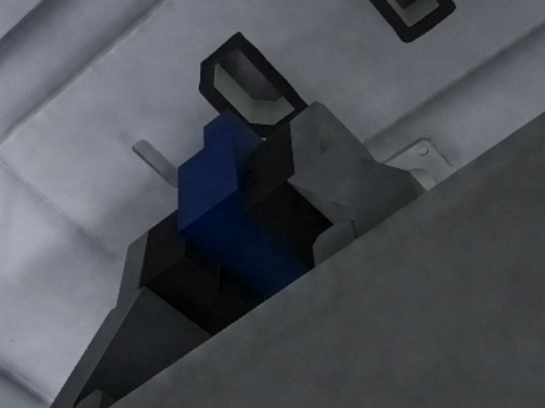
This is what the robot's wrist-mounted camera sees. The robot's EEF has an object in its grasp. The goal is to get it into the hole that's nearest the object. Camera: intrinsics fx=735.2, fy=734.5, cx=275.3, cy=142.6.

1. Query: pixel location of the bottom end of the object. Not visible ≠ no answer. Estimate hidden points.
(242, 148)
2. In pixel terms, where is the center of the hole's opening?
(249, 93)
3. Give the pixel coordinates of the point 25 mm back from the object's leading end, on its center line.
(253, 244)
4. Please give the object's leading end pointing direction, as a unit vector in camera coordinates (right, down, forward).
[-0.11, -0.58, 0.81]
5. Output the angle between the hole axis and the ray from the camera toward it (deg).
28°
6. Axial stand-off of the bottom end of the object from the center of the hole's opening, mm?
22.0 mm
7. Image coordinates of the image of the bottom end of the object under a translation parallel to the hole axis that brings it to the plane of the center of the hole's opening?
(250, 92)
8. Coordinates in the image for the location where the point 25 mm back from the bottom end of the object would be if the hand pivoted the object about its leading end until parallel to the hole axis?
(230, 235)
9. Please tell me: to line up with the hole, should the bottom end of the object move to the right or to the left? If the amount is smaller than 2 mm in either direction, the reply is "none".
none
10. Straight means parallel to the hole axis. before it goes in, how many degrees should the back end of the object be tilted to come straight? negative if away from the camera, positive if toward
+3°
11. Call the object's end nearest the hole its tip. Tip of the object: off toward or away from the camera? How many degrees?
Toward, 3°
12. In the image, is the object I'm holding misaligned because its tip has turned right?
No
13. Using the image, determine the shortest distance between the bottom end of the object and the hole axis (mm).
0.3 mm
